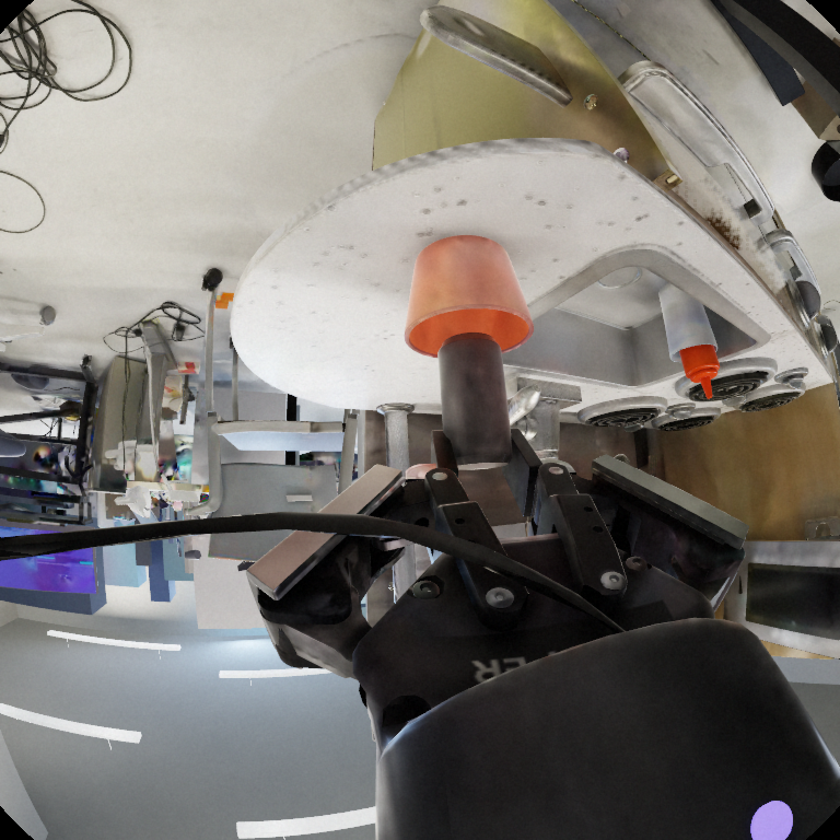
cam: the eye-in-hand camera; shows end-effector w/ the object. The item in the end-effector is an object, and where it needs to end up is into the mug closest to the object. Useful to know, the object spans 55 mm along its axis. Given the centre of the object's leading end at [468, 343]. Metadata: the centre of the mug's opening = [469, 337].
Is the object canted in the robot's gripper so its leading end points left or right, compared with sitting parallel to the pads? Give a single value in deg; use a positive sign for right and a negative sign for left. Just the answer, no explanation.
-1
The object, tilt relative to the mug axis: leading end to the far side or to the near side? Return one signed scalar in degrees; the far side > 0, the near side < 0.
2
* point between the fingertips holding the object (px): [474, 445]
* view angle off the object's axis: 66°
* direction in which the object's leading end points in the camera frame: [-0.05, -0.97, 0.24]
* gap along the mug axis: 1.4 mm
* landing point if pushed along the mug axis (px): [468, 340]
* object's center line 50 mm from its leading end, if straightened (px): [476, 455]
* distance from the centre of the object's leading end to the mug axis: 3.9 mm
